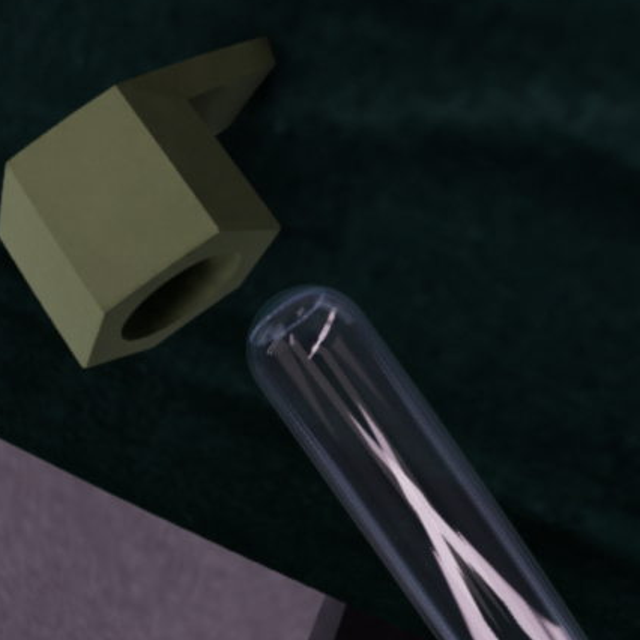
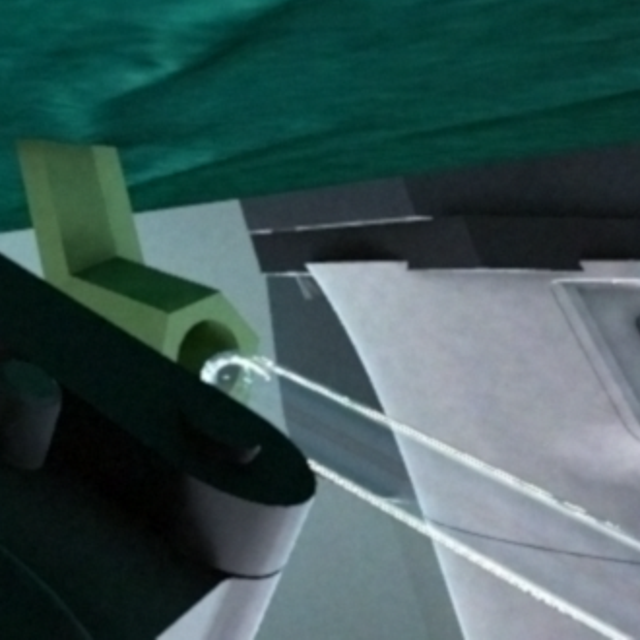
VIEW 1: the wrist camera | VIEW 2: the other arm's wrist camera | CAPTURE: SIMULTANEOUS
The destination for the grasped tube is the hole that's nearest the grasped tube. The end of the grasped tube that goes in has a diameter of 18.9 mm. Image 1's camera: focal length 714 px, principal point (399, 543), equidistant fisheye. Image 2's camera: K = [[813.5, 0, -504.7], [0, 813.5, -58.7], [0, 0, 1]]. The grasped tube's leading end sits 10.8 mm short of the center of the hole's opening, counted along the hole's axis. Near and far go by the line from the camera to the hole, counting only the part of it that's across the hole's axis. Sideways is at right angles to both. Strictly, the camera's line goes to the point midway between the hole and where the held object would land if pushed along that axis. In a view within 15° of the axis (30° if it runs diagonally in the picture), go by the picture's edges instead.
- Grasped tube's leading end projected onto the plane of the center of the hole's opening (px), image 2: (171, 354)
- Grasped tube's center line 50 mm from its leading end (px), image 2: (465, 504)
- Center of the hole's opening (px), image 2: (209, 361)

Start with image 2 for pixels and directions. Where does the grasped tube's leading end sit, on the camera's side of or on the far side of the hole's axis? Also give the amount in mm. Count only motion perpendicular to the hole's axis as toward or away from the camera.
Camera's side, 13 mm

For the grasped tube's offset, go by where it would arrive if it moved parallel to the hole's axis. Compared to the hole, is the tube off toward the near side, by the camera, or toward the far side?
Toward the near side, 13 mm.
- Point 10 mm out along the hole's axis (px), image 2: (249, 377)
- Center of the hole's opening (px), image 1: (181, 297)
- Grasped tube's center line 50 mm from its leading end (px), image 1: (467, 571)
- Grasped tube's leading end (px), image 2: (213, 372)
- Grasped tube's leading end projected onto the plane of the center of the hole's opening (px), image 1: (235, 243)

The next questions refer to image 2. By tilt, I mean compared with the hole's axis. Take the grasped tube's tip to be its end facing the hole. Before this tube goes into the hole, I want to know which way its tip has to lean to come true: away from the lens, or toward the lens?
Toward the lens

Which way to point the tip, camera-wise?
Toward the camera.
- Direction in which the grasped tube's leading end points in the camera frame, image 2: [-0.16, -0.01, 0.99]
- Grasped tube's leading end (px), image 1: (274, 298)

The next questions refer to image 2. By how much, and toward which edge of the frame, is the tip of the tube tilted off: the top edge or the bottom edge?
5.0° toward the top edge
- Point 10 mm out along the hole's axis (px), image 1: (214, 345)

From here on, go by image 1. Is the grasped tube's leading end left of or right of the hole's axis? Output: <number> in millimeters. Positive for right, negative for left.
12
